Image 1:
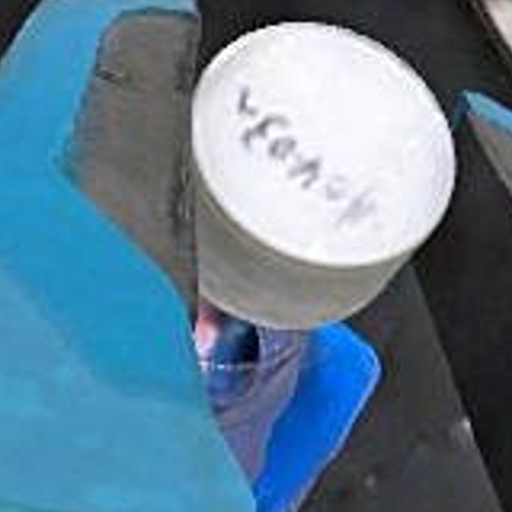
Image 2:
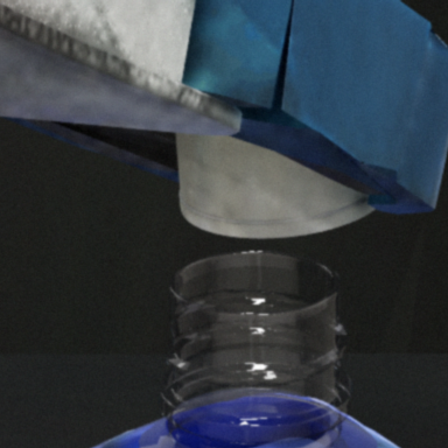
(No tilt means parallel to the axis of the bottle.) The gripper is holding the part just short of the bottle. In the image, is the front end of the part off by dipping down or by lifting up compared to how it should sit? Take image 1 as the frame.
up

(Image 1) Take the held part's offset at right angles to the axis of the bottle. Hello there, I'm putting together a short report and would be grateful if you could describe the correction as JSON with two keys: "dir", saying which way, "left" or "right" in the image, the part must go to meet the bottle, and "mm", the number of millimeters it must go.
{"dir": "left", "mm": 4}

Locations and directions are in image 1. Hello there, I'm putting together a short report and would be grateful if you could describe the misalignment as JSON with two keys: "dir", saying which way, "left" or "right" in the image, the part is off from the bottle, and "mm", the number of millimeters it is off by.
{"dir": "right", "mm": 4}

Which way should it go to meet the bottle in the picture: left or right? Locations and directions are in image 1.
Left

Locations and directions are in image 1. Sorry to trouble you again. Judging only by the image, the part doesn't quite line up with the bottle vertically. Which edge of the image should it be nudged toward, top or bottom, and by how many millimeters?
Bottom, 6 mm

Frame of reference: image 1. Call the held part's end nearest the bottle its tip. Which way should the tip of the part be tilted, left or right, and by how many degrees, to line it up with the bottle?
Left, 5 degrees

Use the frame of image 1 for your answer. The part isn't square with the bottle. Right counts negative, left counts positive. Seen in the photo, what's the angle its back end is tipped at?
5°

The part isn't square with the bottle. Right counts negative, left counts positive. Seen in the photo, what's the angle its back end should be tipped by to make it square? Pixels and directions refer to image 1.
-5°
